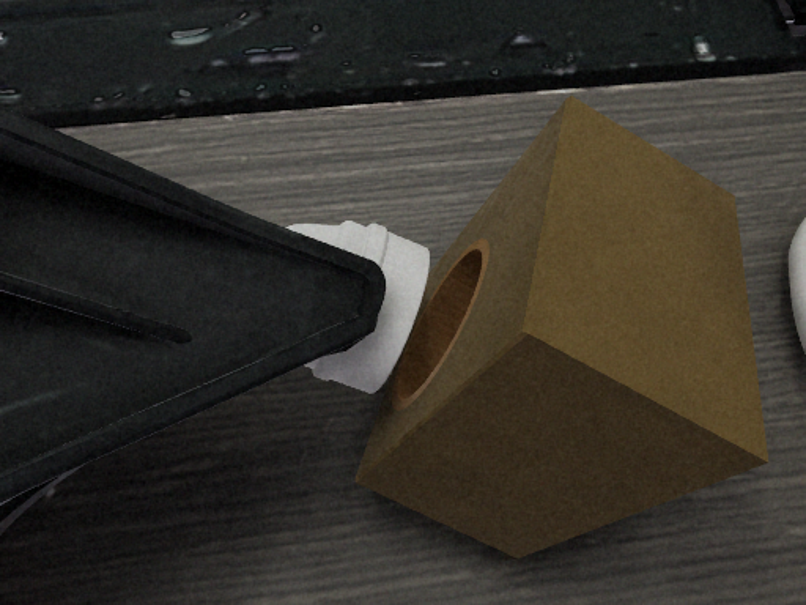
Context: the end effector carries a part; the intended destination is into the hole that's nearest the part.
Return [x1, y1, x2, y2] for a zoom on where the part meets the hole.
[310, 210, 590, 490]
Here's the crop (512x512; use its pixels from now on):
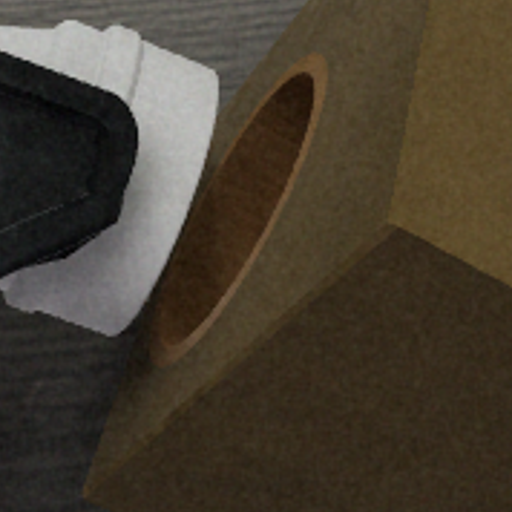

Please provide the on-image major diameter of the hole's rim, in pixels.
308

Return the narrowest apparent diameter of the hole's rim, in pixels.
68

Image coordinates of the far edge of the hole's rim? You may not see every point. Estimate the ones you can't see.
[206, 195]

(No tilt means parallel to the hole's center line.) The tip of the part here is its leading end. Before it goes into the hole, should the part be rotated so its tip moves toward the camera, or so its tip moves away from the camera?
It should be rotated so its tip moves toward the camera.

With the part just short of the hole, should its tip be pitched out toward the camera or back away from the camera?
Out toward the camera

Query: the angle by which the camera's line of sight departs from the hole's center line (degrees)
77

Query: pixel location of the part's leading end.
[160, 201]

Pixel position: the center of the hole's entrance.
[232, 207]

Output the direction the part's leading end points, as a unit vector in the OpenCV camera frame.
[0.92, 0.36, 0.18]

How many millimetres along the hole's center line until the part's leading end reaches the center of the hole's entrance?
8.3 mm

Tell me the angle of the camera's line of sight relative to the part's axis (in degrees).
79

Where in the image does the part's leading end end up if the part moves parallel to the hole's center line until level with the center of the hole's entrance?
[220, 233]
